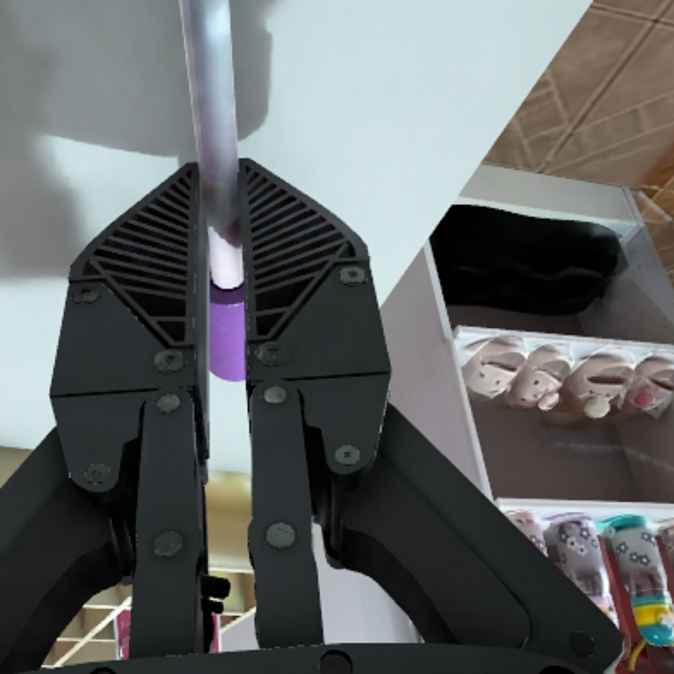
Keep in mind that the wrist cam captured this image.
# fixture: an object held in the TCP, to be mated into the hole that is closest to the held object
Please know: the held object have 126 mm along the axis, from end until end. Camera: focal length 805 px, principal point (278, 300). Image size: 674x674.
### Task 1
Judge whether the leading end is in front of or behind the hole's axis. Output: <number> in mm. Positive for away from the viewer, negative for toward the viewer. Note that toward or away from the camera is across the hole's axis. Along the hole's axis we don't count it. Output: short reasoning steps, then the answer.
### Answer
Leading end at (228, 279), hole at (228, 273)
Gap along the axis ≈ 0.8 mm
Pushed straight in, it lands at (229, 281)
Its miss has a component of 7.6 px toward the viewer
Scale that way ≈ 2.93 px/mm
Offset = 7.6 / 2.93 = 2.6 mm
=> -2.6

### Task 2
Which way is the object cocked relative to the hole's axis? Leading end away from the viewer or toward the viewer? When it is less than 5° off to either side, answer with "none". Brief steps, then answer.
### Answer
If it were straight, the object would be seen about 37° from end-on
It's seen about 36° from end-on
Its rear end leans 37 - 36 = 1° toward the viewer, so its leading end points away from the viewer
=> none

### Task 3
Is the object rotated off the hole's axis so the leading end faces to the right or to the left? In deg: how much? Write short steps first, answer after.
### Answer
Leading end at (228, 279)
50 mm back along its center line: (217, 146)
If it were straight, that would be at (214, 146)
The difference has a component of 2.4 px to the right
At about 4.53 px/mm, that's 2.4 / 4.53 = 0.5 mm
Its rear end leans asin(0.5 / 50) = 1° that way, so its leading end points to the left
=> 1° left

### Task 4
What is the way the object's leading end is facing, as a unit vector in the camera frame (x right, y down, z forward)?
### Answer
[0.00, 0.57, 0.82]
